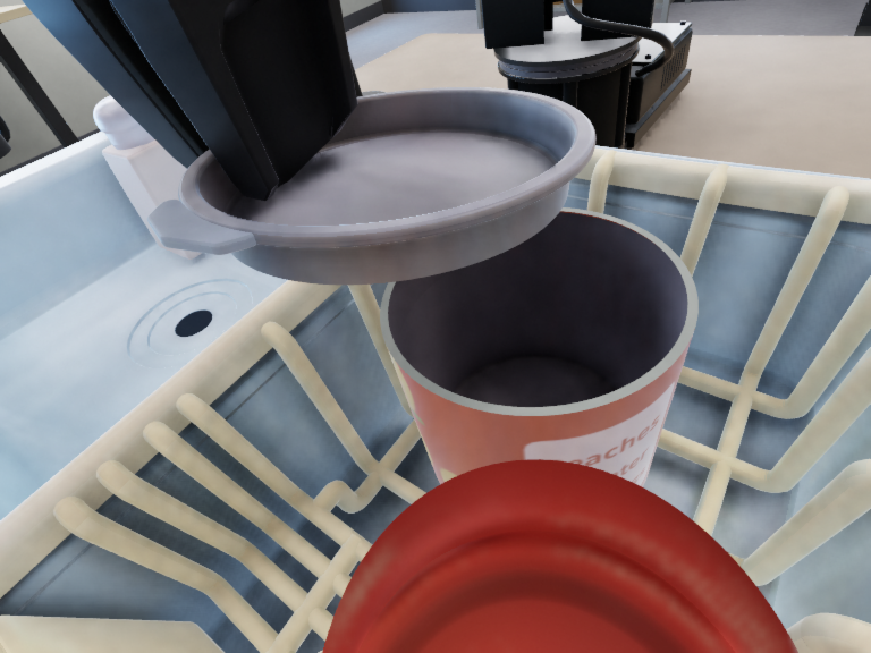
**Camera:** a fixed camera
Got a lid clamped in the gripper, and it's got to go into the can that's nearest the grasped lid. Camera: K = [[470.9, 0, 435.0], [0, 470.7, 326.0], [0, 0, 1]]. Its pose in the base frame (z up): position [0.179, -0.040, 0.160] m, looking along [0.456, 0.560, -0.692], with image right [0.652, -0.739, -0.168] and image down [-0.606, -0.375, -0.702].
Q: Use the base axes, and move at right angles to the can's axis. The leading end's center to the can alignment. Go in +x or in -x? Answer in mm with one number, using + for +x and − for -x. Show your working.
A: Move right ≈ 22.2 mm, along [0.69, -0.72, 0.00]
Move away from the camera ≈ -0.8 mm, along [0.72, 0.69, 0.00]
x: 22.2 × 0.69 + -0.8 × 0.72 = 14.7 mm
So: 14.7
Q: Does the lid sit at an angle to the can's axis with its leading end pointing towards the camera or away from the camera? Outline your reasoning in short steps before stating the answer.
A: If it were straight, the lid would be seen about 63° from end-on
It's seen about 68° from end-on
Its tail end leans 68 - 63 = 5° away from the camera, so its leading end points towards the camera
So: towards
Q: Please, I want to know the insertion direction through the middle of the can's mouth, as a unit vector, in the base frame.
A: [0.00, 0.00, -1.00]
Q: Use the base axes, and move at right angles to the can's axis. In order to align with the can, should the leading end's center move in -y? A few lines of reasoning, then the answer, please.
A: Move right ≈ 22.2 mm, along [0.69, -0.72, 0.00]
Move away from the camera ≈ -0.8 mm, along [0.72, 0.69, 0.00]
y: 22.2 × -0.72 + -0.8 × 0.69 = -16.5 mm
So: yes
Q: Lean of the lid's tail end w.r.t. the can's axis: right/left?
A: right
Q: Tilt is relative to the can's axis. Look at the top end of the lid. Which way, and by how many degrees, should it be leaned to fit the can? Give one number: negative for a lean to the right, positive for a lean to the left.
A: +4°
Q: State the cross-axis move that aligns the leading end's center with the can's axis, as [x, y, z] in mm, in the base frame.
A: [14.7, -16.6, 0.0]
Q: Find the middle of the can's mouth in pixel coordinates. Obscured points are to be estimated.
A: (527, 289)
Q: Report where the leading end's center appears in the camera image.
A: (394, 189)
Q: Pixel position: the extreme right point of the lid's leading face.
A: (564, 171)
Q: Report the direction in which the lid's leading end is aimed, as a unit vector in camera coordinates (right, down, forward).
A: [0.10, 0.77, 0.63]
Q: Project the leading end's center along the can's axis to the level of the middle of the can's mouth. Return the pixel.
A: (423, 302)
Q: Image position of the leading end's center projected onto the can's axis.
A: (522, 169)
